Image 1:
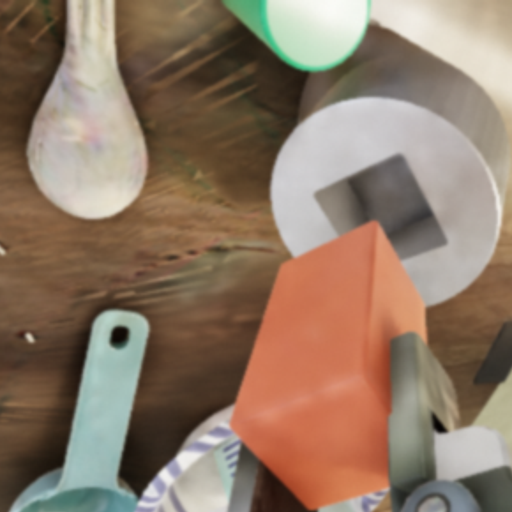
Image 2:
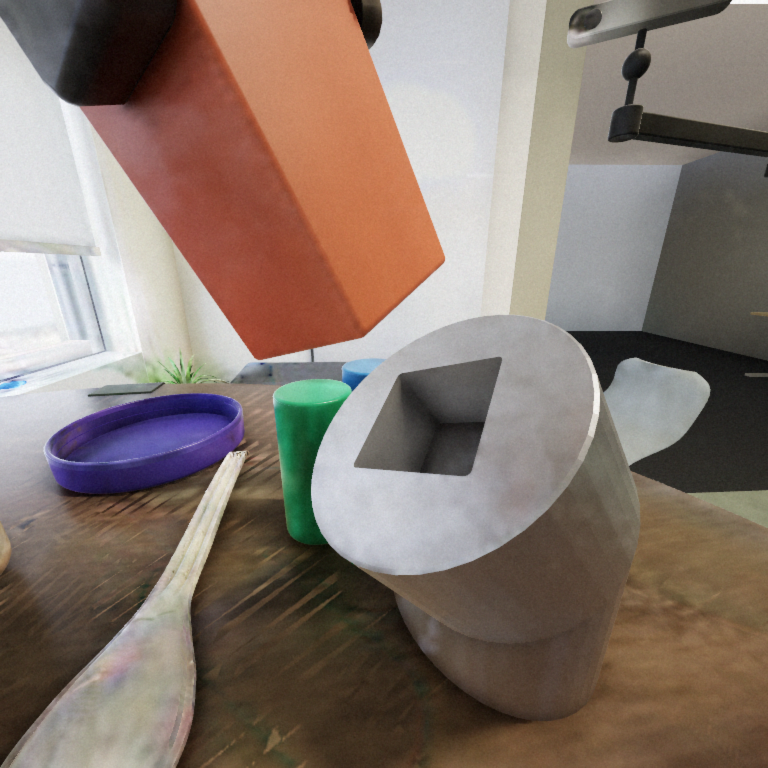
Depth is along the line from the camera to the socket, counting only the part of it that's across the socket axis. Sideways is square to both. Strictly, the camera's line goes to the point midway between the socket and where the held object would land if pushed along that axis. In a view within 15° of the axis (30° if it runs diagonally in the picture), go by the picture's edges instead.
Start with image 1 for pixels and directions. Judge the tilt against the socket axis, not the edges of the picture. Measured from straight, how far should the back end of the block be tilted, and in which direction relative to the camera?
7.6°, away from the camera

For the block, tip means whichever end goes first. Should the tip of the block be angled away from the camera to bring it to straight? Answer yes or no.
no

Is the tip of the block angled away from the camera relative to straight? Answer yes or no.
yes

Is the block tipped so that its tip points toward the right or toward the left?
Its tip points toward the left.

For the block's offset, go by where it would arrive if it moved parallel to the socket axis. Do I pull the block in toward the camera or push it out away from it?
Pull it in toward the camera, 2 mm.

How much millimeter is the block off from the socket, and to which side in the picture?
1 mm to the right

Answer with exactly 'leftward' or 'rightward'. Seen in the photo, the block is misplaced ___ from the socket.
rightward

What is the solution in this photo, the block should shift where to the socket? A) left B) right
A
